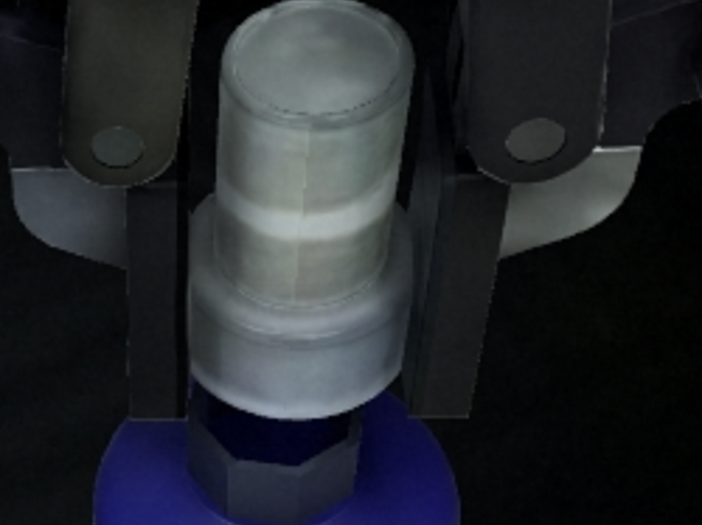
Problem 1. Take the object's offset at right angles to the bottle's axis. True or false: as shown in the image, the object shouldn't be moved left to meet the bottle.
False
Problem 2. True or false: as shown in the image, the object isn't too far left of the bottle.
True
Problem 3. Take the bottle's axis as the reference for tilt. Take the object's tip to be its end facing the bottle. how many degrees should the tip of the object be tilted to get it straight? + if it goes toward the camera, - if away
+2°
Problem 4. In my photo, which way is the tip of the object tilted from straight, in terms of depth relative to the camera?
Away from the camera
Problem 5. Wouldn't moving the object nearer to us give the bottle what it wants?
Yes
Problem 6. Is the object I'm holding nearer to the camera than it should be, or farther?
It's farther than it should be.
